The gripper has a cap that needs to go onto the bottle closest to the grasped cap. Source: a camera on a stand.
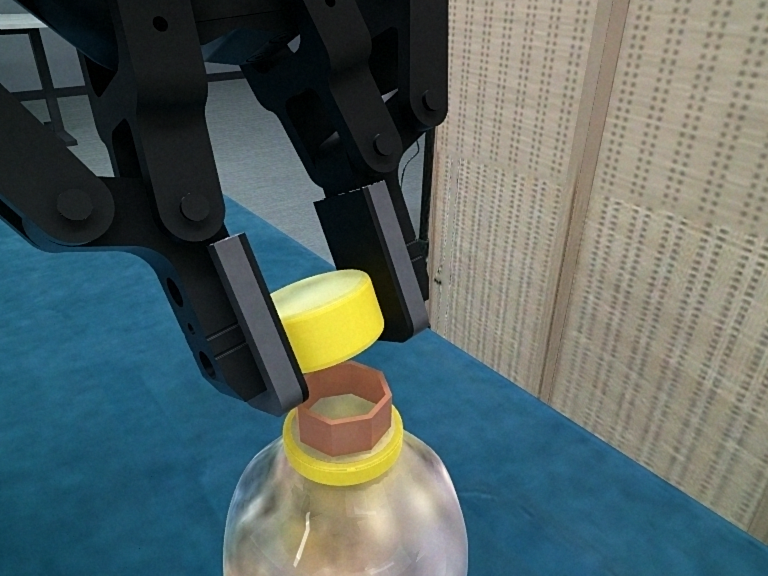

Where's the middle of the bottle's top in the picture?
[342, 389]

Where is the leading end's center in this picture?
[326, 344]

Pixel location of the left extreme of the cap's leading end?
[267, 363]

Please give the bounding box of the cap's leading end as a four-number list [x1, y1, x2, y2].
[266, 317, 385, 377]

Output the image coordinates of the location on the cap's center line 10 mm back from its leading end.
[312, 306]

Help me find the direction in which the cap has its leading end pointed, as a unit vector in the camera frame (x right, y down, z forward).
[0.29, 0.91, 0.29]

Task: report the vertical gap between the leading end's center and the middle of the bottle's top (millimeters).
10.8 mm

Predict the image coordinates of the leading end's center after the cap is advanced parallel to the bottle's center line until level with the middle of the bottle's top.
[327, 381]

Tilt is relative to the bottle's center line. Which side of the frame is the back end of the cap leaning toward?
Left

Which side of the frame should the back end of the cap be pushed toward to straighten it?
Right

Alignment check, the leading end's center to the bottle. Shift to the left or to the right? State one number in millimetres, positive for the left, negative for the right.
-3.4

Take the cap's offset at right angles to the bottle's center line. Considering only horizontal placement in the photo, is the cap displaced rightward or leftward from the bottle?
It's displaced leftward.

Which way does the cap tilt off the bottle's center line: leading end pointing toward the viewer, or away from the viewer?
toward

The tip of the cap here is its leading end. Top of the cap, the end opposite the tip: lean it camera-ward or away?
Camera-ward

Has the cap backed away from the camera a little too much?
Yes

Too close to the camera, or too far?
Too far.
